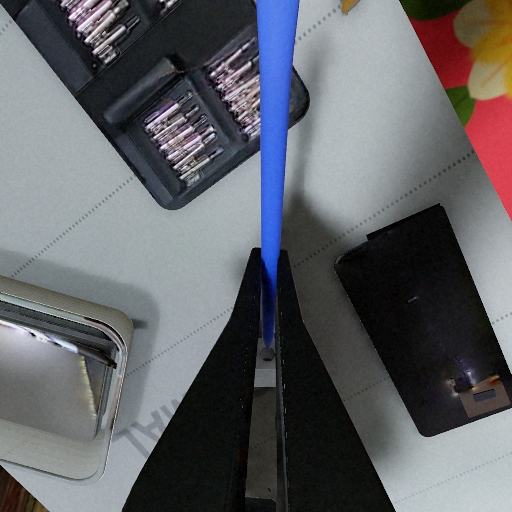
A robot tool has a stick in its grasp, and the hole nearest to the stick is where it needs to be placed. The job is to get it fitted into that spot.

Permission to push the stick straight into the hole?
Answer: Yes. It's lined up and straight, so push it straight in.

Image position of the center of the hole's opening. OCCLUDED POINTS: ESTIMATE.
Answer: (267,354)

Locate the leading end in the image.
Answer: (267,347)

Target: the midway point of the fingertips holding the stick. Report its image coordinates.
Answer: (270,272)

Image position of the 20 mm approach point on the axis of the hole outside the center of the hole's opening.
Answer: (268,337)

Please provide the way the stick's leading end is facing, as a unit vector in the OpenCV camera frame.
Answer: [0.02, 0.65, 0.76]

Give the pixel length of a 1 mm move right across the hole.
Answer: 1.8

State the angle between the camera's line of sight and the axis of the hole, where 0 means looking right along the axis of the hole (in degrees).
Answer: 22

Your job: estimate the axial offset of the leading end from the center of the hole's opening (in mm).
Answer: 7.8
